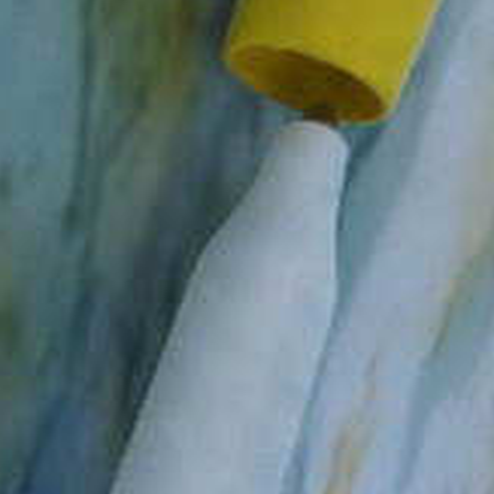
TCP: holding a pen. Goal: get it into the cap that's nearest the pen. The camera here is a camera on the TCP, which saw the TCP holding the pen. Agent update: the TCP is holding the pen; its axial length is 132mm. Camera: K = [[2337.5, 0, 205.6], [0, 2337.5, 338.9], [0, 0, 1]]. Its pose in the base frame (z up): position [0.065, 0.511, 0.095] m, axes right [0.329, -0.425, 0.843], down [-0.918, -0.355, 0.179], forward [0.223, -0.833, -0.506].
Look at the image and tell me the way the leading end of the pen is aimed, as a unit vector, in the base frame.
[0.98, -0.16, -0.11]

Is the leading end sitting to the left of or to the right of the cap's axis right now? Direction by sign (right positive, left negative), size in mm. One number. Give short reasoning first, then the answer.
Leading end at (326, 104), cap at (306, 84)
Gap along the axis ≈ 0.6 mm
Pushed straight in, it lands at (329, 95)
Its miss has a component of 26.2 px right
Scale that way ≈ 17.15 px/mm
Offset = 26.2 / 17.15 = 1.5 mm
Final answer: 1.5

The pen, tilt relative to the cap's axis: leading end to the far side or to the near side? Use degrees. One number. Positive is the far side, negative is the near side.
11

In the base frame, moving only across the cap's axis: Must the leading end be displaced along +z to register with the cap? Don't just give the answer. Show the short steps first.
Move right ≈ -1.5 mm, along [-0.01, -0.51, 0.86]
Move to the far side ≈ -0.3 mm, along [0.00, -0.86, -0.51]
z: -1.5 × 0.86 + -0.3 × -0.51 = -1.1 mm
Final answer: No

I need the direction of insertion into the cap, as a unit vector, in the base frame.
[1.00, 0.00, 0.01]

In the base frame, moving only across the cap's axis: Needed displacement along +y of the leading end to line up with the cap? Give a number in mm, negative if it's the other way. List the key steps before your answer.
Move right ≈ -1.5 mm, along [-0.01, -0.51, 0.86]
Move to the far side ≈ -0.3 mm, along [0.00, -0.86, -0.51]
y: -1.5 × -0.51 + -0.3 × -0.86 = 1.0 mm
Final answer: 1.0

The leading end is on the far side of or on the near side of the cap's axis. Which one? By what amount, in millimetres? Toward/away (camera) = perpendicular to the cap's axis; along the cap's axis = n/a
Far side, 0.3 mm

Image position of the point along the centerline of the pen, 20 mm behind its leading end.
(225, 404)

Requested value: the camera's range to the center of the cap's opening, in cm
13.7 cm

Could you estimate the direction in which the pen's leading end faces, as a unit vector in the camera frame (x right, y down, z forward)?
[0.30, -0.86, 0.41]
